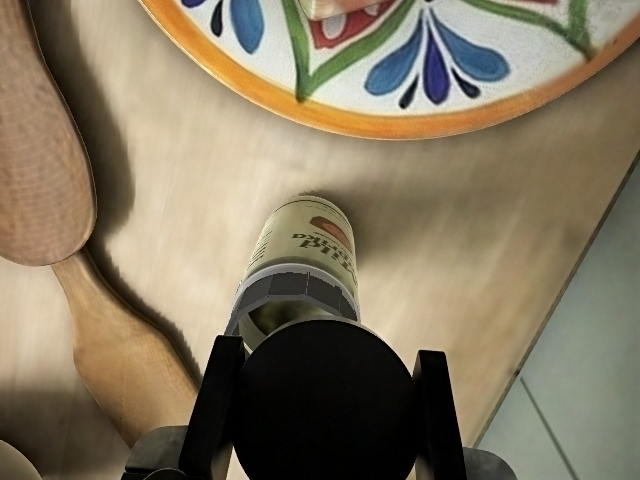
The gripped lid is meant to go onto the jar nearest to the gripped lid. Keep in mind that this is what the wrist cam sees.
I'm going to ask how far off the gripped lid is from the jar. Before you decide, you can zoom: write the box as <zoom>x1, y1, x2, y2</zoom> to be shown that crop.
<zoom>150, 140, 490, 480</zoom>
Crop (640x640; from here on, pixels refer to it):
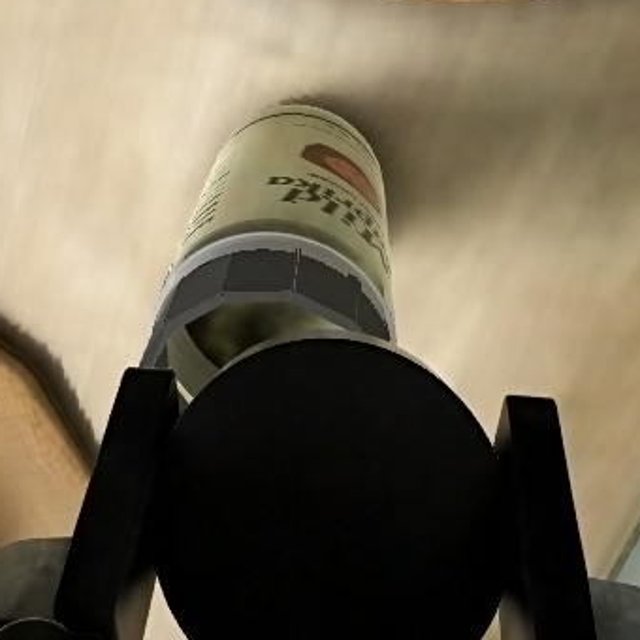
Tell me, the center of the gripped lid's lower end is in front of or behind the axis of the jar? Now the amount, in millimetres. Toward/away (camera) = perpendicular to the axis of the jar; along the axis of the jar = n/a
behind, 4 mm
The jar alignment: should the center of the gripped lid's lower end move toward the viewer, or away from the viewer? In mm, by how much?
toward, 4 mm
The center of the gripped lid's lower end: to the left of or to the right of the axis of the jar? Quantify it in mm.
right, 12 mm
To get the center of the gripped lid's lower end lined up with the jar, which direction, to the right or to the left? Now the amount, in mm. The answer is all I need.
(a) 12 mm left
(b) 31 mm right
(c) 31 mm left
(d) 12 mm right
a
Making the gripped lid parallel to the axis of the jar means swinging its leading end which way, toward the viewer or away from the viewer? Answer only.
toward
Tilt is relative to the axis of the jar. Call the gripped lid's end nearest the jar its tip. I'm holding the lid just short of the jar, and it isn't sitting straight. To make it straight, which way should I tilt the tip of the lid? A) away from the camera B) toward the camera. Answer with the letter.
B
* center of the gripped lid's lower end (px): [330, 491]
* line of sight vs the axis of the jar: 34 degrees
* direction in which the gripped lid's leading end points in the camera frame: [0.00, 0.11, 0.99]
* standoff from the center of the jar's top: 15 mm
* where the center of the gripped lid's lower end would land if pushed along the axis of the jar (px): [332, 433]
